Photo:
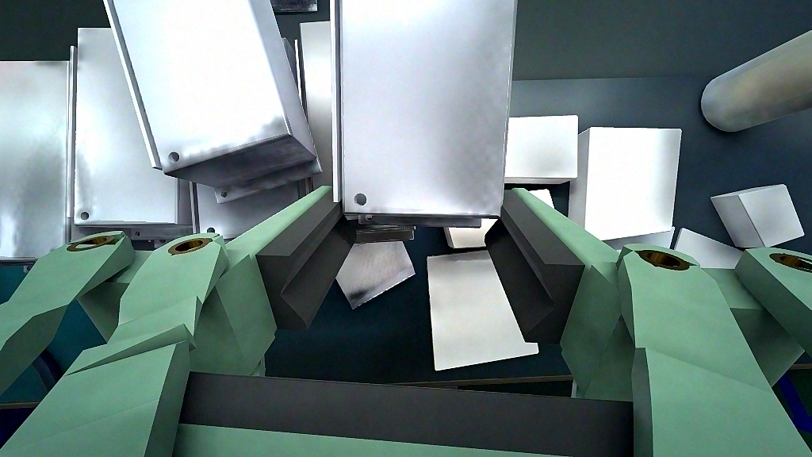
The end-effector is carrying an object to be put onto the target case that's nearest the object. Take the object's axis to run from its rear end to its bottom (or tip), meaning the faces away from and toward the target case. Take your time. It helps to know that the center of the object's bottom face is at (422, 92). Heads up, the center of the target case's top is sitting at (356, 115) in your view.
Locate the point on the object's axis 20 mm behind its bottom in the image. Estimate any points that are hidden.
(421, 69)

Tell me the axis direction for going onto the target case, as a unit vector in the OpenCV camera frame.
[-0.02, 0.02, 1.00]

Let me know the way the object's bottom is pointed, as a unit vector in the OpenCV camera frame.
[0.08, -0.14, 0.99]

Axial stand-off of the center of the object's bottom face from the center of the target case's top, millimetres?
25.1 mm

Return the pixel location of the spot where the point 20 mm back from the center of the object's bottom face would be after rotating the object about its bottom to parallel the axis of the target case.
(427, 59)

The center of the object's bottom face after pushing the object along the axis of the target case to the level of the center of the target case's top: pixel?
(418, 119)

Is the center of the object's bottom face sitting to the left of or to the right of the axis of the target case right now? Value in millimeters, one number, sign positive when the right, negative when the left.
30.9

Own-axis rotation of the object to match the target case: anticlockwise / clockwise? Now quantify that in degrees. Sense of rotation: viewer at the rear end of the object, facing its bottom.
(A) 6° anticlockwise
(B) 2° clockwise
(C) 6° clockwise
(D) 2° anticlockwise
A

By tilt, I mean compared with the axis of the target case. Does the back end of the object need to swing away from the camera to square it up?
Yes

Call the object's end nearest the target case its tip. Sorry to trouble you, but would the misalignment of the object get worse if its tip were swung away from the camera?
Yes

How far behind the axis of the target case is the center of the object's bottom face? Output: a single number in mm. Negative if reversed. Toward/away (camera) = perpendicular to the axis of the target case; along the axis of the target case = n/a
-5.8

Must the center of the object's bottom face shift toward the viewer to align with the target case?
no
